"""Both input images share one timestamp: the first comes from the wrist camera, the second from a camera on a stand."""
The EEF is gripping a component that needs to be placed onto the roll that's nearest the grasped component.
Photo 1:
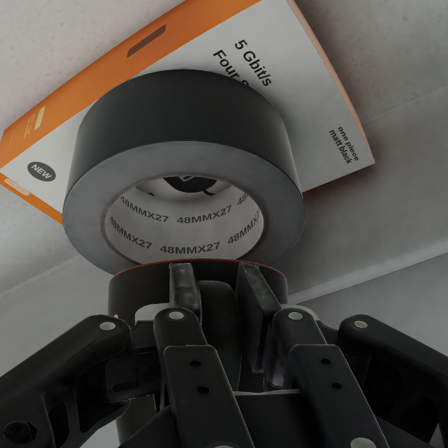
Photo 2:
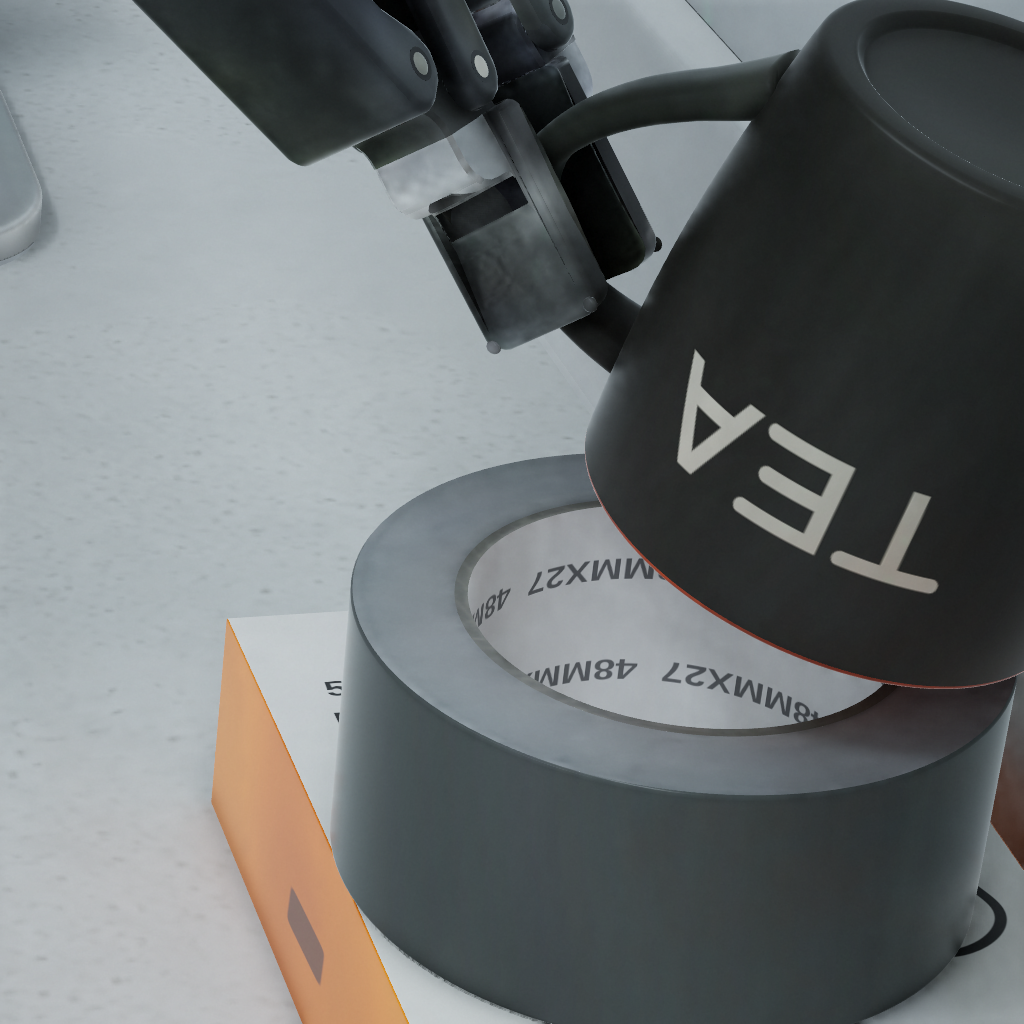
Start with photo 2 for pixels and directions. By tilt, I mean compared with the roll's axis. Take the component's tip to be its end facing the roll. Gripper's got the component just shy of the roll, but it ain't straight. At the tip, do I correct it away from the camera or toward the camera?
Toward
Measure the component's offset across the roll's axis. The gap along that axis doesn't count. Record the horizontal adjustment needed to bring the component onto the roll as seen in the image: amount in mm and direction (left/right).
21.2 mm left
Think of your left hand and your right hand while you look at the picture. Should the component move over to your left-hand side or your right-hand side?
It should move over to the left-hand side.
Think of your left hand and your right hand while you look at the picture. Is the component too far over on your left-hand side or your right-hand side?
It's too far over on the right-hand side.
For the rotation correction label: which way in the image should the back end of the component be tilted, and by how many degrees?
Left, 14.2°
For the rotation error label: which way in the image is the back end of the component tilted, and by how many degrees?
Right, 14.2°
